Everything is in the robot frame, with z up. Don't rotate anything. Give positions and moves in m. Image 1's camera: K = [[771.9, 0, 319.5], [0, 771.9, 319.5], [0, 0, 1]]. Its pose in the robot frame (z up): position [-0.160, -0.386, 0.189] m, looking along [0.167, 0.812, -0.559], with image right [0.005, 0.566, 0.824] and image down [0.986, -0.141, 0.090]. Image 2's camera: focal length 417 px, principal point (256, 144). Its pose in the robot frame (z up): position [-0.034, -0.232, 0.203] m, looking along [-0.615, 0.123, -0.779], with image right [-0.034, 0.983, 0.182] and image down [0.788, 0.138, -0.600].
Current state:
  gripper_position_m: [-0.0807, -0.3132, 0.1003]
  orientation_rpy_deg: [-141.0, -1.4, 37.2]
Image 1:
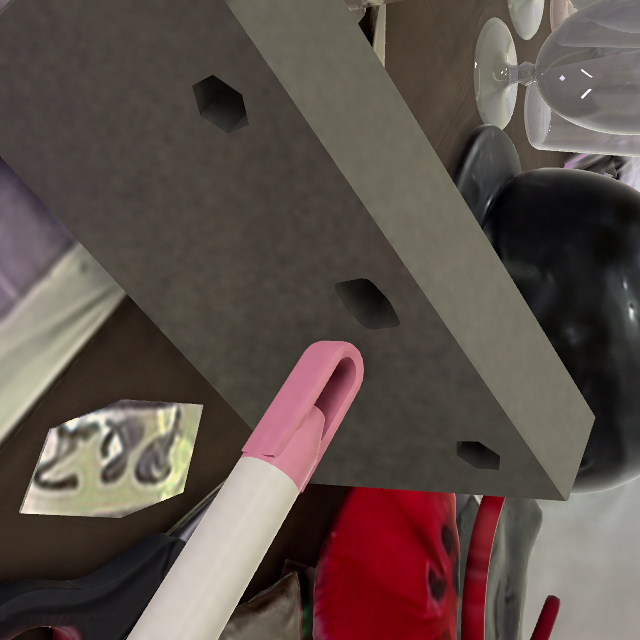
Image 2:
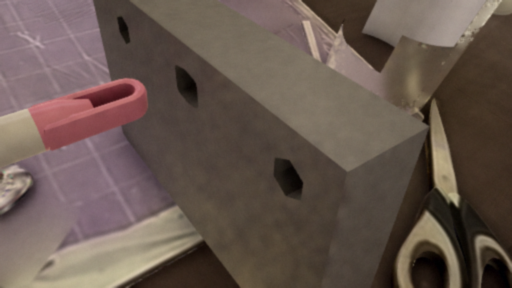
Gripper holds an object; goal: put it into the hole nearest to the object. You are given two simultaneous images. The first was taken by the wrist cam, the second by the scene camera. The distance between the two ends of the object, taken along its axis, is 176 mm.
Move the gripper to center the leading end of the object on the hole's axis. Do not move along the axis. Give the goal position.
[-0.0798, -0.3125, 0.0984]
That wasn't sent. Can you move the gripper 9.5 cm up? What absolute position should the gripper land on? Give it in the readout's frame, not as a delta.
[-0.0807, -0.3132, 0.1953]
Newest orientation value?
[-141.0, -1.4, 37.2]
